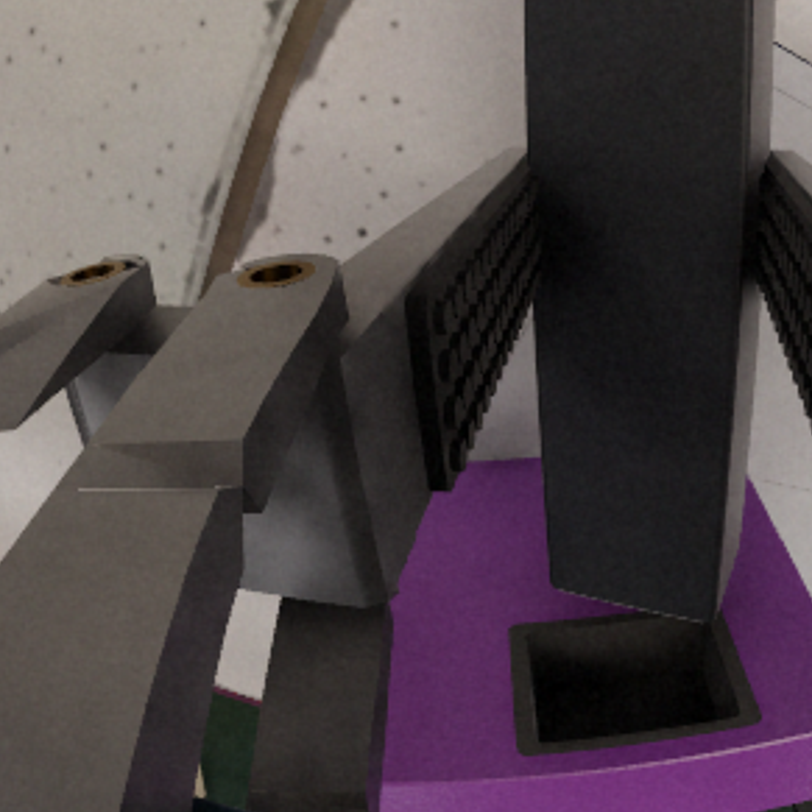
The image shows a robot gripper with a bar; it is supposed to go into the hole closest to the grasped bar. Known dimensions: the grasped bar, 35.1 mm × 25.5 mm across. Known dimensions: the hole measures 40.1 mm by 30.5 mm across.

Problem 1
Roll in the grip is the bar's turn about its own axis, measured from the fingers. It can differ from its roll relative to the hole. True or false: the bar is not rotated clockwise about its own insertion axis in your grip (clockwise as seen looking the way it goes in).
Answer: False
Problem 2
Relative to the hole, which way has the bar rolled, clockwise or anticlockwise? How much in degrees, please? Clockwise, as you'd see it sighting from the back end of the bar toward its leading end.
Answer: 28 degrees clockwise
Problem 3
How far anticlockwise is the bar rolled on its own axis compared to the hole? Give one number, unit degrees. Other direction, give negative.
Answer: -28
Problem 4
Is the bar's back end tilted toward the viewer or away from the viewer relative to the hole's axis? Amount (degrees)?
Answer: 1 degree away
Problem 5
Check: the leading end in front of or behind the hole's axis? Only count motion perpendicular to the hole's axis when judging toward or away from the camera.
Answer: behind
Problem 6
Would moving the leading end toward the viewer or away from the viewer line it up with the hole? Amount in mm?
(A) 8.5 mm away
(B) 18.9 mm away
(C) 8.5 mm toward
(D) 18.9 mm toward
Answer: D
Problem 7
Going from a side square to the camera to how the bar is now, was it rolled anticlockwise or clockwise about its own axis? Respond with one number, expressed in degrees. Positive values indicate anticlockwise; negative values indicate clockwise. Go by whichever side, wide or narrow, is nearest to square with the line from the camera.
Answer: -16
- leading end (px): (647, 570)
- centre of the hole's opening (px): (627, 674)
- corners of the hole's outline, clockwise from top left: (525, 632), (705, 611), (742, 715), (535, 743)
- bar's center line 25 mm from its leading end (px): (649, 475)
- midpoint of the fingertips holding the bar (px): (650, 209)
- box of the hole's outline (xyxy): [525, 611, 742, 743]
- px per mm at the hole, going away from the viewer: 3.6
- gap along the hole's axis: 12.6 mm
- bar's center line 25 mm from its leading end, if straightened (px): (648, 476)
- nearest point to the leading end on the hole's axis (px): (627, 634)
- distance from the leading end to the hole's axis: 19.3 mm
